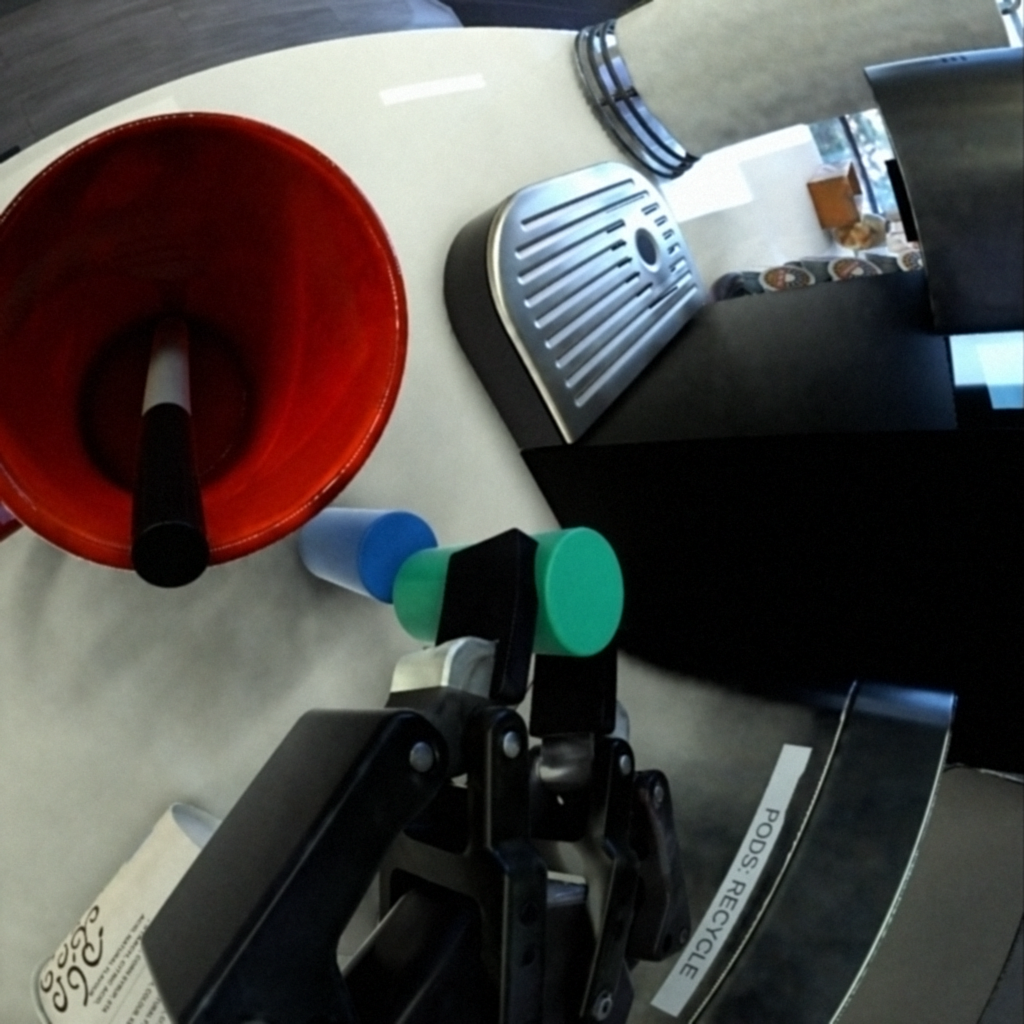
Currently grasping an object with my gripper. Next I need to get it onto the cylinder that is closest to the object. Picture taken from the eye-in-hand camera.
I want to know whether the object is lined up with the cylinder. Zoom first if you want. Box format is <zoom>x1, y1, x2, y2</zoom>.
<zoom>240, 400, 610, 770</zoom>
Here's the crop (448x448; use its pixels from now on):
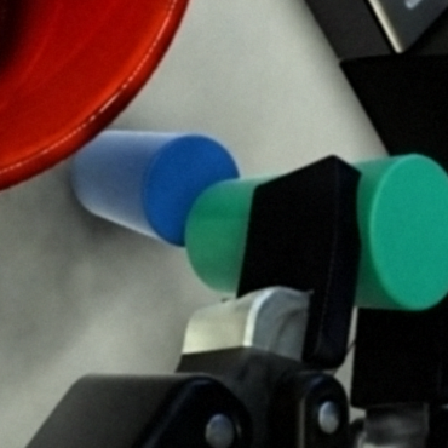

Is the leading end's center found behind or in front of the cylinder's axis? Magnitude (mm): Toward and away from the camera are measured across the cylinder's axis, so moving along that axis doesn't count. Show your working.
Leading end at [232, 237], cylinder at [194, 192]
Gap along the axis ≈ 9.5 mm
Pushed straight on, it lands at [213, 231]
Its miss has a component of 28.0 px away from the viewer
Scale that way ≈ 3.27 px/mm
Offset = 28.0 / 3.27 = 8.6 mm
Final answer: Behind, 8.6 mm

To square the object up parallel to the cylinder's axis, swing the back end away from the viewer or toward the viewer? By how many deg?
Toward, 1 degree

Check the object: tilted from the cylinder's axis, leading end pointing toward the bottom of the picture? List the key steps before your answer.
Leading end at [232, 237]
50 mm back along its center line: [386, 234]
If it were straight, that would be at [375, 277]
The difference has a component of 44.8 px toward the top of the picture
At about 5.19 px/mm, that's 44.8 / 5.19 = 8.6 mm
Its back end leans asin(8.6 / 50) = 10° that way, so its leading end points toward the bottom of the picture
Final answer: Yes

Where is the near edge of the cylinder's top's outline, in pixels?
[144, 177]

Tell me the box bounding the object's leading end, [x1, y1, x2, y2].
[183, 180, 277, 295]

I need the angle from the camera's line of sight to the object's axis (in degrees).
36 degrees

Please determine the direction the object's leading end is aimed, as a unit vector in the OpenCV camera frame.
[-0.71, 0.13, 0.69]
